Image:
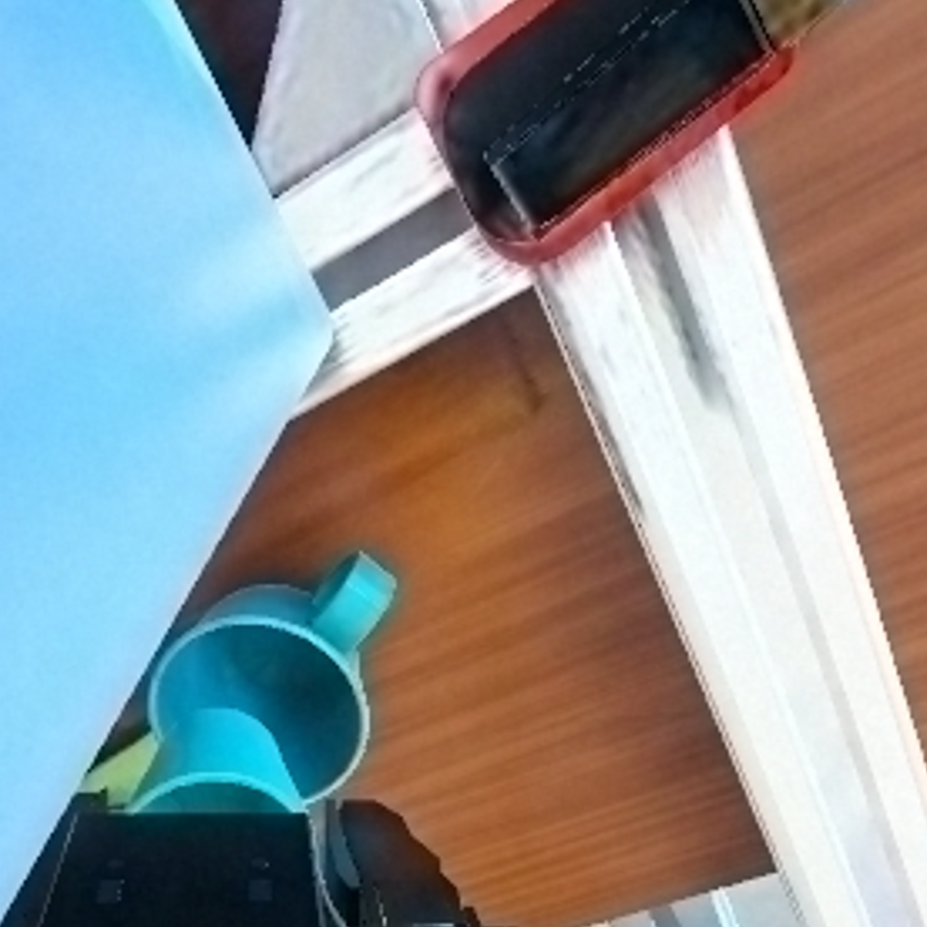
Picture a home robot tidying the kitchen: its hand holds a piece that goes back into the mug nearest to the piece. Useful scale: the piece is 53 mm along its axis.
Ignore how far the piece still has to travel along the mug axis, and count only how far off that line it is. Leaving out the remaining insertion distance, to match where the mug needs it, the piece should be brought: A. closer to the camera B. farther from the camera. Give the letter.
A

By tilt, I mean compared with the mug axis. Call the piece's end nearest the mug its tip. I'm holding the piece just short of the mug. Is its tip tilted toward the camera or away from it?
Away from the camera.

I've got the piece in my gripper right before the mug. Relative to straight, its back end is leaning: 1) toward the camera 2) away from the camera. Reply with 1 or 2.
1

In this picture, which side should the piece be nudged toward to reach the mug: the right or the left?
It should be nudged toward the right.

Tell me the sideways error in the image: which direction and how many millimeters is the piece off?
Left, 5.3 mm

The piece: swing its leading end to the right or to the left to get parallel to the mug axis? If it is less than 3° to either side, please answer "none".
Right

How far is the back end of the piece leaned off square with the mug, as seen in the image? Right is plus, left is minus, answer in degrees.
7°

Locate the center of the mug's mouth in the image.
x=256, y=720

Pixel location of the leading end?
x=218, y=764

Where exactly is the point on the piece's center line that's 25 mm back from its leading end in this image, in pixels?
x=217, y=809

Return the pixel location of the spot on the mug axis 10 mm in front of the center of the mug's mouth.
x=249, y=740

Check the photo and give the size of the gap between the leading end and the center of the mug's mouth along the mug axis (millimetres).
20.4 mm

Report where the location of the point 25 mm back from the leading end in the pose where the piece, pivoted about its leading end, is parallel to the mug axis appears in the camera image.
x=195, y=825

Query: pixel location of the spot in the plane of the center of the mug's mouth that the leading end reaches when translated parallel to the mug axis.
x=234, y=721
